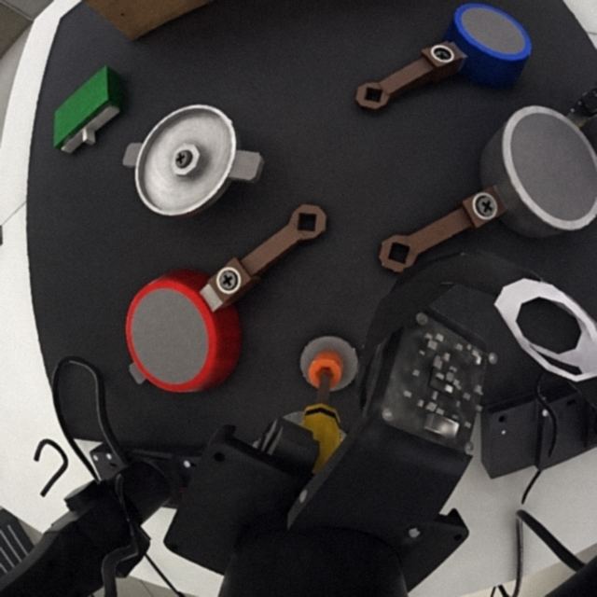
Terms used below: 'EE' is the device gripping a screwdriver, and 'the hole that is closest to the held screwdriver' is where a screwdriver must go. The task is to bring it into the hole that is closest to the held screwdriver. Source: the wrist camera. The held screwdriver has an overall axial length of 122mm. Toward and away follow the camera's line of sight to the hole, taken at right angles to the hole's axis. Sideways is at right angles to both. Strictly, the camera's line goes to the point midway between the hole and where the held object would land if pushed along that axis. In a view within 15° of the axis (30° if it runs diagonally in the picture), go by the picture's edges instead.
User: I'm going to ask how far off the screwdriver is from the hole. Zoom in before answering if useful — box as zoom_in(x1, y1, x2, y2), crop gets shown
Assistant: zoom_in(290, 310, 390, 410)
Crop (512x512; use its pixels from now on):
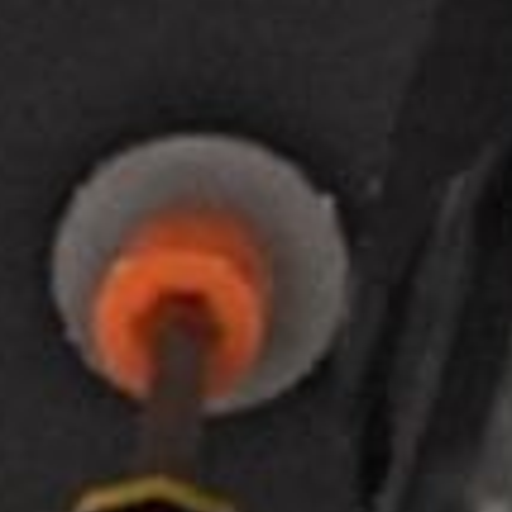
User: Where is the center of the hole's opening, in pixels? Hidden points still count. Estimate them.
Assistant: [176, 327]
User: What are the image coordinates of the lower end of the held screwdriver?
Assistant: [183, 330]
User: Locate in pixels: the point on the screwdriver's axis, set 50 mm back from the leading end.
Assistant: [163, 493]
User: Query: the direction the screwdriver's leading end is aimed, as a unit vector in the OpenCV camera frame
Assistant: [0.14, -0.23, 0.96]
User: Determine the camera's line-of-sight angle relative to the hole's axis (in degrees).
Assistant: 19°
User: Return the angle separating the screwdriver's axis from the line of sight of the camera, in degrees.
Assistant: 28°
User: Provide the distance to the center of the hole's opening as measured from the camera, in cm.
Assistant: 26.8 cm
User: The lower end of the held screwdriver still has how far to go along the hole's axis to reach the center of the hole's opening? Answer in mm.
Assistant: 1.9 mm
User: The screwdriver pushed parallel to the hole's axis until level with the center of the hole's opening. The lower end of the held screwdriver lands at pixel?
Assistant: [185, 327]
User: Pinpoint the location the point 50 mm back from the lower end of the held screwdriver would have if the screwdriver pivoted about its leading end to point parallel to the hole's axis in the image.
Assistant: [138, 438]
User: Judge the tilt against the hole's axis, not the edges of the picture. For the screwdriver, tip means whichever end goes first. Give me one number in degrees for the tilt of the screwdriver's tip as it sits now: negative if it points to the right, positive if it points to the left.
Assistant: +7°
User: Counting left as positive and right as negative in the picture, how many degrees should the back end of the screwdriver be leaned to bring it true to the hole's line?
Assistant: 7°
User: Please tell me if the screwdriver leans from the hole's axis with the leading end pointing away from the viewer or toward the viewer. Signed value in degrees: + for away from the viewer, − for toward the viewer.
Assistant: -8
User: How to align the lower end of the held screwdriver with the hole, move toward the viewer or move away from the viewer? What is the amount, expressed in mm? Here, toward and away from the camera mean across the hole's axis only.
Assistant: Away, 0.7 mm
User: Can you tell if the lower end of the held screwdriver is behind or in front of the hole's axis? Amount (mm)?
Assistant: In front, 0.7 mm
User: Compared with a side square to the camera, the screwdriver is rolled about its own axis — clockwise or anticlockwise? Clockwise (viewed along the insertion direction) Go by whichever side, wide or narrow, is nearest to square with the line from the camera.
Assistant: Clockwise
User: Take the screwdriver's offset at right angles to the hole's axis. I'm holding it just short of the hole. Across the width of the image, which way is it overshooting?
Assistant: To the right.
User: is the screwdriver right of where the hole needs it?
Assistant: yes
